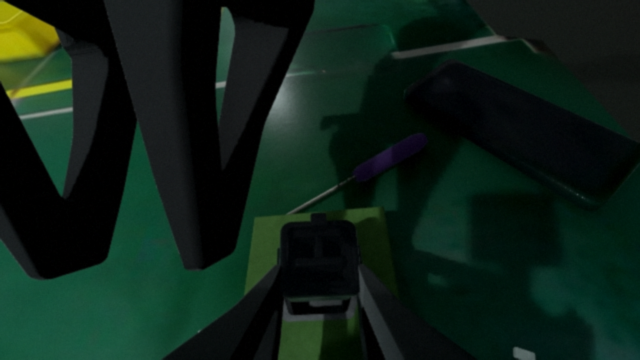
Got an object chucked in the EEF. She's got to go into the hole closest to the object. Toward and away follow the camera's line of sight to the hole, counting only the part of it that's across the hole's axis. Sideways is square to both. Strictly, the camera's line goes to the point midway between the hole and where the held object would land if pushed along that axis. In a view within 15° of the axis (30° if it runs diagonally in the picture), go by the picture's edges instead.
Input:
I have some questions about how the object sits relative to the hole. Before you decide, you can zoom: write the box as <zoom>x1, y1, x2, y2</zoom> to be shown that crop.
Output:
<zoom>240, 200, 400, 360</zoom>
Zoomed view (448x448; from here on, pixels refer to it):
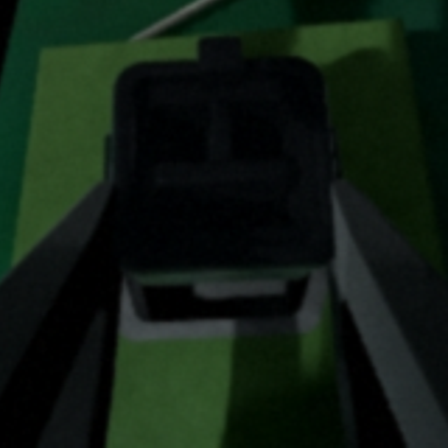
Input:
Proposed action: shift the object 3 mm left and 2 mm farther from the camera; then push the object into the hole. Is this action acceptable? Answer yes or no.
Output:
No. Swing the object's upper end 6° left and 10° farther from the camera, pivoting on its leading end. Then make that move, and push it straight in.
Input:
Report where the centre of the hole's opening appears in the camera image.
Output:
[217, 234]
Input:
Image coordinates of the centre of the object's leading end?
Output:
[219, 195]
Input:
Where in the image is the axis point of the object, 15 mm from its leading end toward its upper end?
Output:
[221, 171]
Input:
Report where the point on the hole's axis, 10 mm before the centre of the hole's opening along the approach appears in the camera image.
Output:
[208, 217]
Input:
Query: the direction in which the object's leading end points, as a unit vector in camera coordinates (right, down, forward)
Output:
[-0.03, 0.50, 0.86]
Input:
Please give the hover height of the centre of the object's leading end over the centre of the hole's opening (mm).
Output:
22
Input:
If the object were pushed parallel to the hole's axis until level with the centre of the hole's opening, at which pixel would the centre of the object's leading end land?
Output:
[236, 236]
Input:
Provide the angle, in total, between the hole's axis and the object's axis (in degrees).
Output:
11
